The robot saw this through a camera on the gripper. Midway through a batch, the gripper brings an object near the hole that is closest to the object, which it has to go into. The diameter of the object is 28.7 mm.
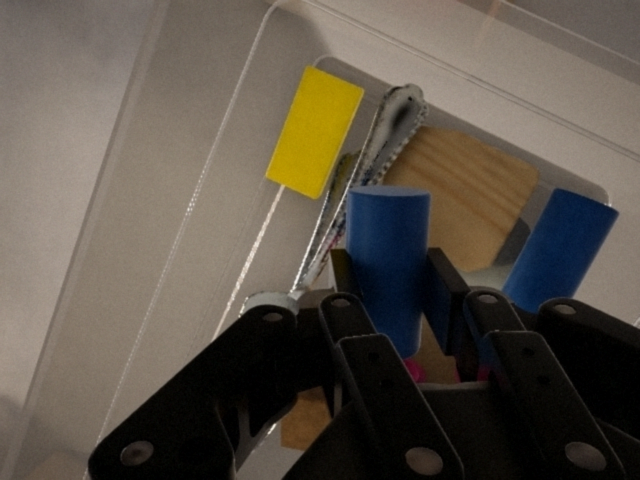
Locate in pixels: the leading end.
(380, 344)
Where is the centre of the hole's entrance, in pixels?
(378, 370)
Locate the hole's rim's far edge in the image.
(379, 353)
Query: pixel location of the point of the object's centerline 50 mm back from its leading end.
(387, 212)
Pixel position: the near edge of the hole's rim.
(377, 391)
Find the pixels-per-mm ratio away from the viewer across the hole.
1.3
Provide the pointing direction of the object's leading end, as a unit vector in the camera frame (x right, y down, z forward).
[-0.02, 0.97, 0.24]
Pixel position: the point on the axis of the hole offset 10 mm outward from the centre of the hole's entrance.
(380, 346)
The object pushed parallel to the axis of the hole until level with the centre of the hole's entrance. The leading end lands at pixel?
(378, 373)
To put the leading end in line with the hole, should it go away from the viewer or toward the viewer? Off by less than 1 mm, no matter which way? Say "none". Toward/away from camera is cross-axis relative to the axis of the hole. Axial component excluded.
Away
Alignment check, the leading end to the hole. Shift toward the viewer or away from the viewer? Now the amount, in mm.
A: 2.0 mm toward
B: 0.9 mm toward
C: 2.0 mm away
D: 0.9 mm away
C
